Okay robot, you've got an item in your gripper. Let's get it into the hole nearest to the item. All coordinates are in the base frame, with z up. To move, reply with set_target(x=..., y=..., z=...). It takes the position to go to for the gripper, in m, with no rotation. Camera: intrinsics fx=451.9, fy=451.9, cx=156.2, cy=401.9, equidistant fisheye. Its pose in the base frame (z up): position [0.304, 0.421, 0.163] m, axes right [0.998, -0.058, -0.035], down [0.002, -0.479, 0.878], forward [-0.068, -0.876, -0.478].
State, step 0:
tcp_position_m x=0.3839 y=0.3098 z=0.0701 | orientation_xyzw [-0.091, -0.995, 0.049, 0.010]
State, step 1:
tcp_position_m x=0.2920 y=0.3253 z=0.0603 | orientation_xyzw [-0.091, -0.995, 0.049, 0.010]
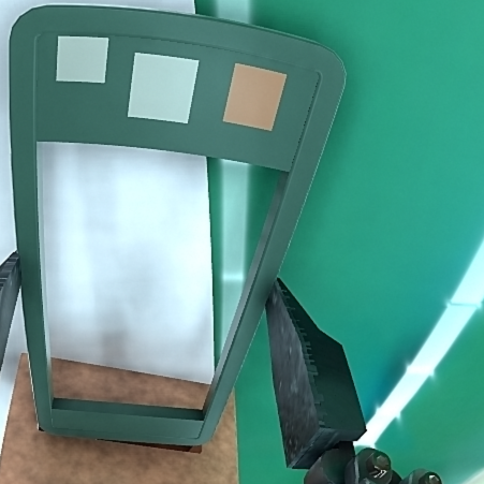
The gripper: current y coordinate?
0.3253 m

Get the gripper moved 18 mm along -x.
set_target(x=0.2740, y=0.3253, z=0.0603)

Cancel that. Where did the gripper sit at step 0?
x=0.3839 y=0.3098 z=0.0701

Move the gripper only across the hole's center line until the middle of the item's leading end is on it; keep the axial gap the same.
set_target(x=0.2919, y=0.3253, z=0.0565)
